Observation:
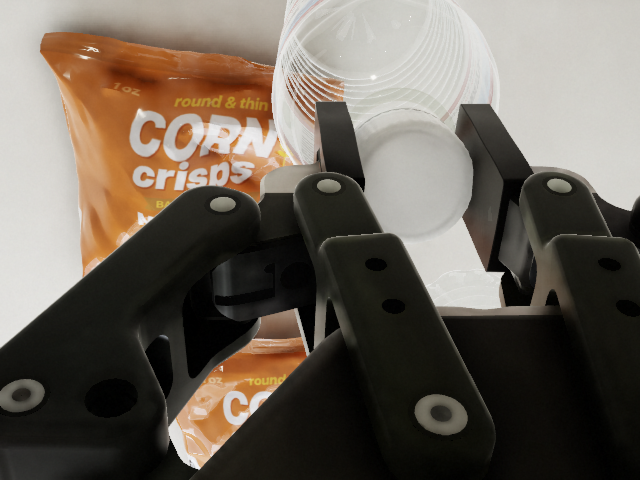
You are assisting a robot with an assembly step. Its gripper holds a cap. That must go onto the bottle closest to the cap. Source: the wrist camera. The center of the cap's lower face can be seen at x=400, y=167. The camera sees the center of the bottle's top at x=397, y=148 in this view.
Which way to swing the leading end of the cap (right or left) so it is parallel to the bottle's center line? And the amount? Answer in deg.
5° right
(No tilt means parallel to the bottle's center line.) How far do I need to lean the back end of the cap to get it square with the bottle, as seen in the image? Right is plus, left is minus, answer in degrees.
-5°
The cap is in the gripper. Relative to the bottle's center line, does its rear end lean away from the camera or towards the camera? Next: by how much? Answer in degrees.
7° towards
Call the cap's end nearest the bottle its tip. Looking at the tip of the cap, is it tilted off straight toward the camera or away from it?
Away
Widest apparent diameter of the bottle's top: 123 px
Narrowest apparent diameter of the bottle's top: 112 px
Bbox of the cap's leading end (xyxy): [339, 106, 460, 225]
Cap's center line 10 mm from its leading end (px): x=408, y=179
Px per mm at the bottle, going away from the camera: 3.8
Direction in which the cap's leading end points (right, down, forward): [-0.06, -0.35, 0.93]
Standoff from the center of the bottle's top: 11.7 mm
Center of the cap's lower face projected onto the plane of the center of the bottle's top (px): x=395, y=148
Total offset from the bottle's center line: 0.4 mm
